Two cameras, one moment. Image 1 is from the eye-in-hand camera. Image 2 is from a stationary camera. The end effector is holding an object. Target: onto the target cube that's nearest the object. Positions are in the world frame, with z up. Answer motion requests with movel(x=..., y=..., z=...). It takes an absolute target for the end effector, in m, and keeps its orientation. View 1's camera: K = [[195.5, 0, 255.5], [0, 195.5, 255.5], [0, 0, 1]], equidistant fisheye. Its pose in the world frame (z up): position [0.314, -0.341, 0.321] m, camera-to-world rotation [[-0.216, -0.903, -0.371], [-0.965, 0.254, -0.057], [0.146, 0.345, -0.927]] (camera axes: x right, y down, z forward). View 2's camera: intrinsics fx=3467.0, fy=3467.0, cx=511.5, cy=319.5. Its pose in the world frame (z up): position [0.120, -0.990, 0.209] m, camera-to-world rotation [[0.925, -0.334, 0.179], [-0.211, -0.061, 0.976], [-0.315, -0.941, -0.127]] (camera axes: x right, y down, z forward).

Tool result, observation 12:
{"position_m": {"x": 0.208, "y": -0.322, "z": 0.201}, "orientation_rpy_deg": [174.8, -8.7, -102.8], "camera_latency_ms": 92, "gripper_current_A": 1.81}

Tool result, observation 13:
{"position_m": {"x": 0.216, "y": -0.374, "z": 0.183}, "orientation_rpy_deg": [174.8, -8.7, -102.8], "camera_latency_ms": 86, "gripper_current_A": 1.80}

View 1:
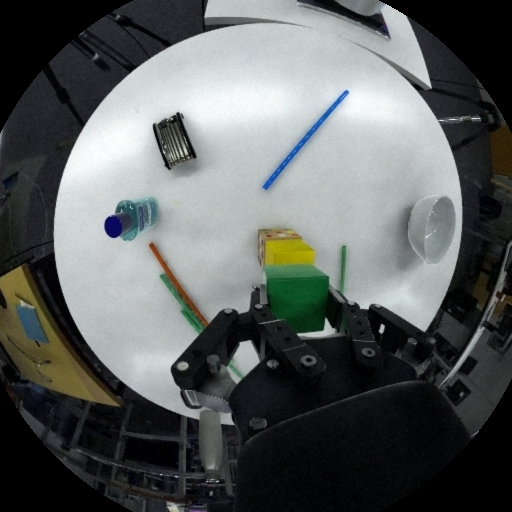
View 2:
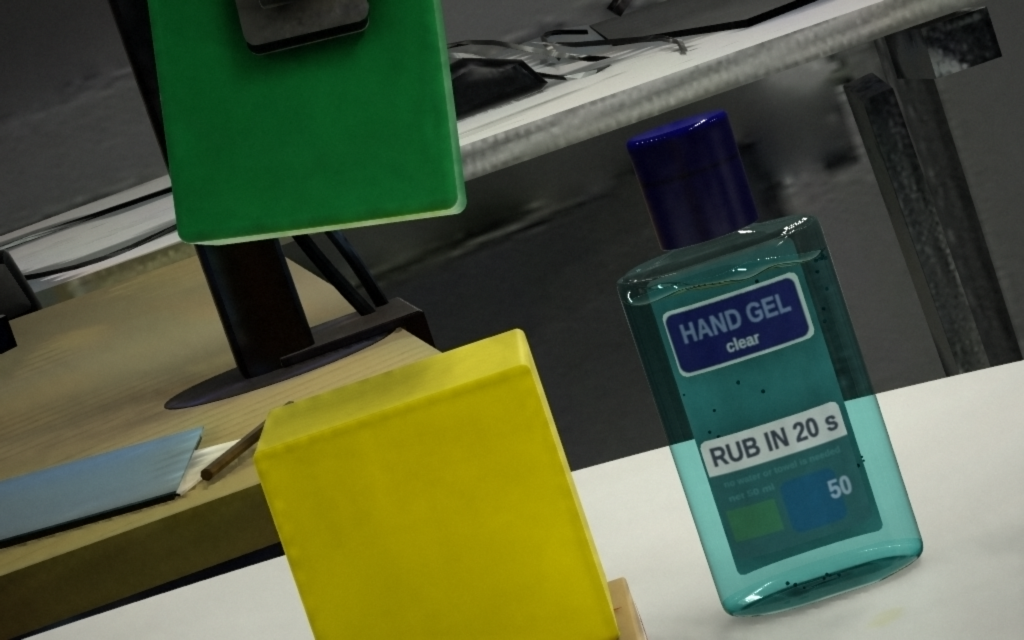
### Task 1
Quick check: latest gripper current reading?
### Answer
1.80 A

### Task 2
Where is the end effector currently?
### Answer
{"x": 0.216, "y": -0.374, "z": 0.183}

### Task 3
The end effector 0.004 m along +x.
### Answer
movel(x=0.220, y=-0.374, z=0.183)
